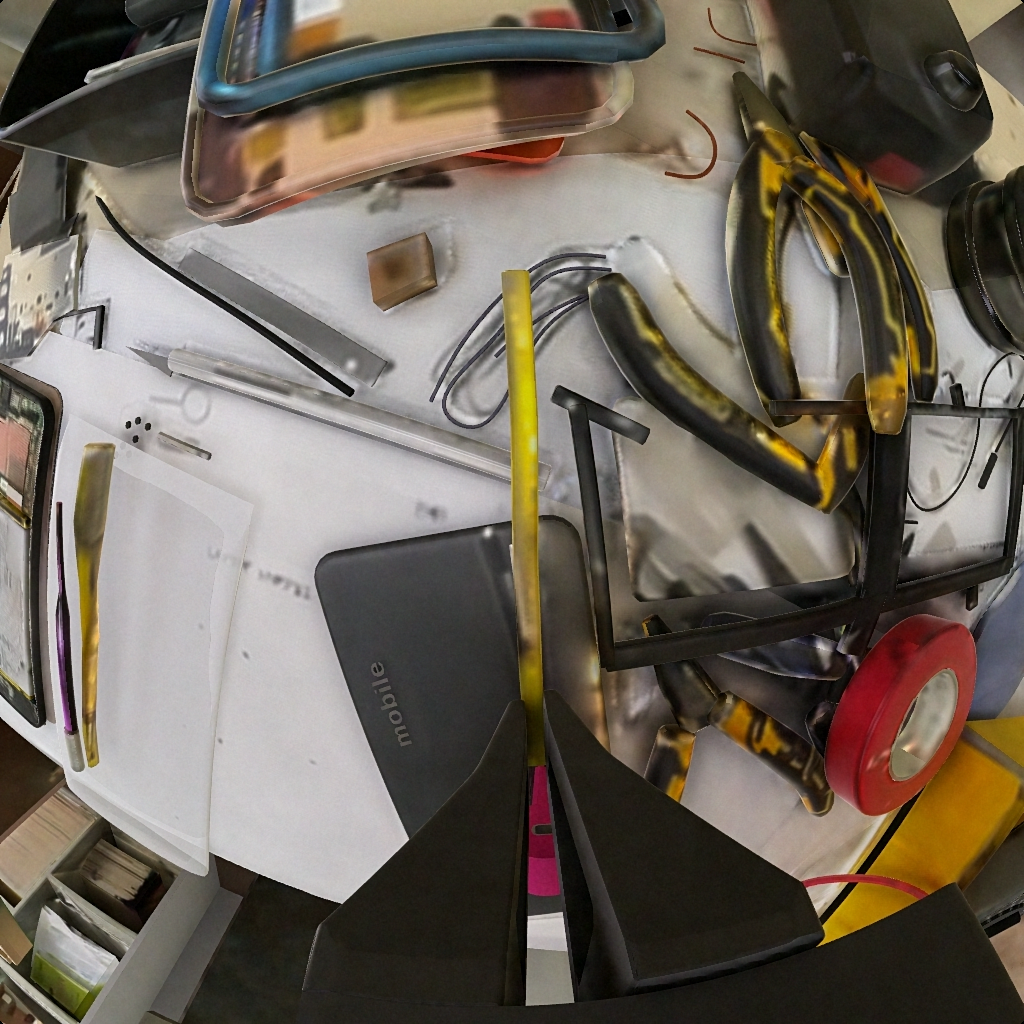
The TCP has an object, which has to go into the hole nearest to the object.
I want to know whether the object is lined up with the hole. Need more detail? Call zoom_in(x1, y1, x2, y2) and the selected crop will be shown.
zoom_in(450, 640, 720, 910)
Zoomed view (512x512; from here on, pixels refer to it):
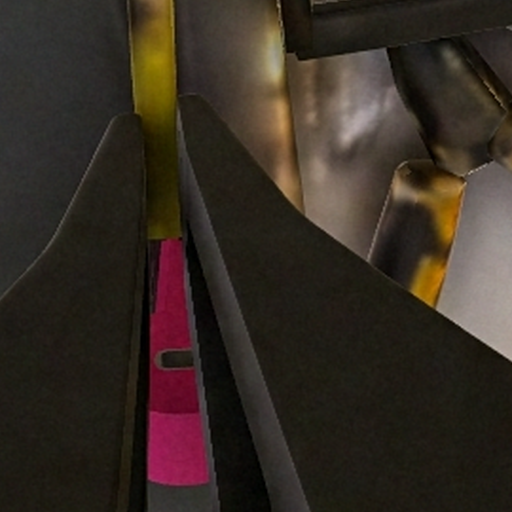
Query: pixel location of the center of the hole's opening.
[181, 358]
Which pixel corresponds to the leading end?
[163, 234]
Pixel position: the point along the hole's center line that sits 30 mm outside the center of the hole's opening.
[174, 199]
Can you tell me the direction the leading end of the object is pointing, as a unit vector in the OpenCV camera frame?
[0.05, 0.96, 0.27]
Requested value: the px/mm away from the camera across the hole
4.8
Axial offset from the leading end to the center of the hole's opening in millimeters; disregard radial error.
23.8 mm
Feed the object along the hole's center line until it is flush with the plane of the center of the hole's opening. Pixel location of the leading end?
[170, 357]
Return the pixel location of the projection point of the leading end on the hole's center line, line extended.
[176, 236]
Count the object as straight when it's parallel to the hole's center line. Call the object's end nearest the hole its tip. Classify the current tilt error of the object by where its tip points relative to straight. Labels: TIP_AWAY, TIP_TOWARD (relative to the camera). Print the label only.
TIP_AWAY
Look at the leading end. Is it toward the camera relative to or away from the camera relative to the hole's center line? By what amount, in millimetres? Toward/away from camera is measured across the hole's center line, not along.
away, 0.5 mm
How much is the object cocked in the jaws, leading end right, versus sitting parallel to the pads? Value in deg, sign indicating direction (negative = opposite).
0
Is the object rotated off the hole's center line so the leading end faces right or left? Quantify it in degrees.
left, 1°
